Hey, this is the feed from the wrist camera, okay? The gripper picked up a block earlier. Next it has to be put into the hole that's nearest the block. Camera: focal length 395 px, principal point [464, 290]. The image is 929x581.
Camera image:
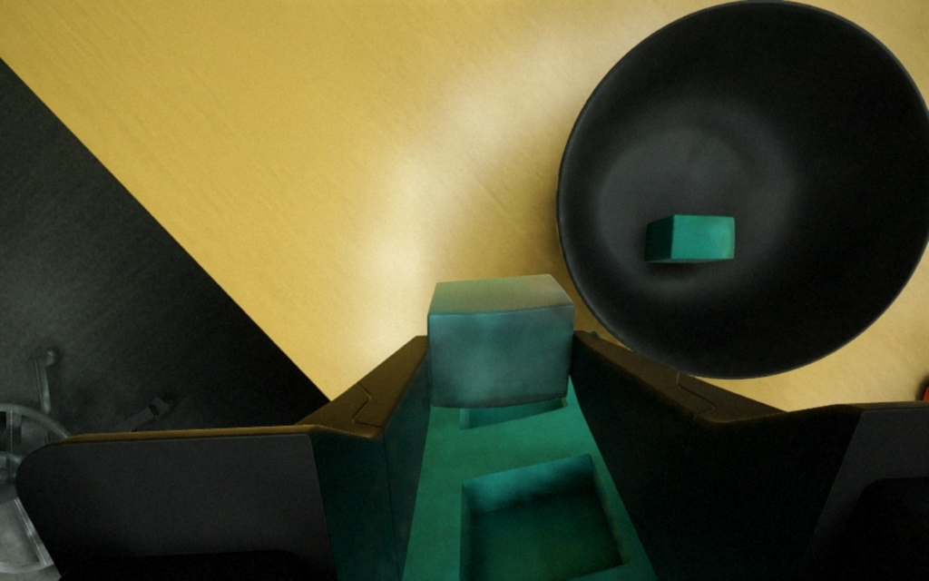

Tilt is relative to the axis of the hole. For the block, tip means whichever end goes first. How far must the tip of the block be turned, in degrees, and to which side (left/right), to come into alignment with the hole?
11.6 degrees, right

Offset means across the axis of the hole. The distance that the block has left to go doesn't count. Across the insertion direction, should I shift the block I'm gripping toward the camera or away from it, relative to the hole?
I should shift it toward the camera.

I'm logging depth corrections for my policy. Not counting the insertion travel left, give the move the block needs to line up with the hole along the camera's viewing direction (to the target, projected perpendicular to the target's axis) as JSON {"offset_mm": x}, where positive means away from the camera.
{"offset_mm": -22.0}

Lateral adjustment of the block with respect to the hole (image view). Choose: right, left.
Right

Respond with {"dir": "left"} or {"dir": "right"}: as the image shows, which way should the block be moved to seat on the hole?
{"dir": "right"}

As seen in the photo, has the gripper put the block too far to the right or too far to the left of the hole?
It has put it too far to the left.

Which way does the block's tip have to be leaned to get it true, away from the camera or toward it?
Away

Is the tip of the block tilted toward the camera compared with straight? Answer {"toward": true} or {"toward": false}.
{"toward": true}

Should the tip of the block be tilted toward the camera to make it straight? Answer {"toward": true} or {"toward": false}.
{"toward": false}
